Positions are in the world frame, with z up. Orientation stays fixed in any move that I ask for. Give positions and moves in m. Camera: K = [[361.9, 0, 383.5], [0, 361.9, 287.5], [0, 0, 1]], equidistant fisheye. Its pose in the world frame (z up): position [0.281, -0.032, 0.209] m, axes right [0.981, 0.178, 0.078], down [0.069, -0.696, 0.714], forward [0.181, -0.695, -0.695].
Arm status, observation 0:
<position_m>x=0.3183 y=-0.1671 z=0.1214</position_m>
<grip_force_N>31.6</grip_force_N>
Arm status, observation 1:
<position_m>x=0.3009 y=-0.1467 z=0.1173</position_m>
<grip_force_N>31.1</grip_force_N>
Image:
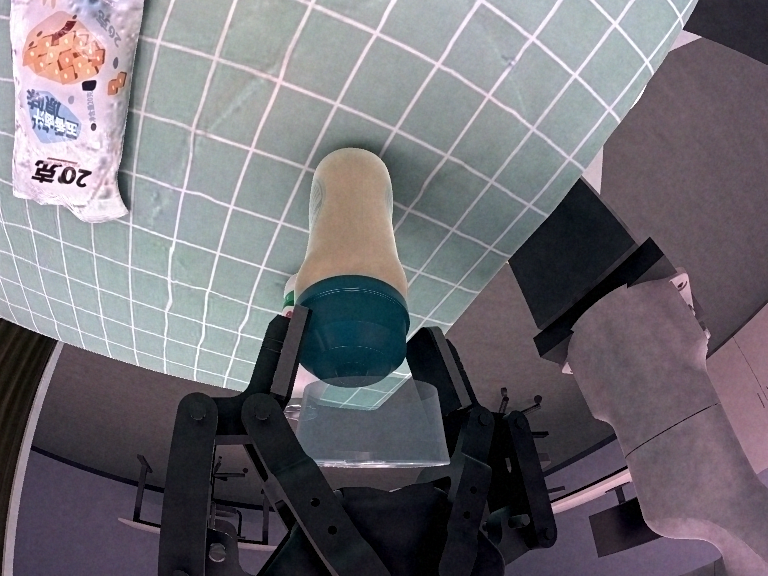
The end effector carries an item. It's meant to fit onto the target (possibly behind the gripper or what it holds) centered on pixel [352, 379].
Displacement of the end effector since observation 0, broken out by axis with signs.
x=-0.0174 y=0.0204 z=-0.0041

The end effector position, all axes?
x=0.3009 y=-0.1467 z=0.1173
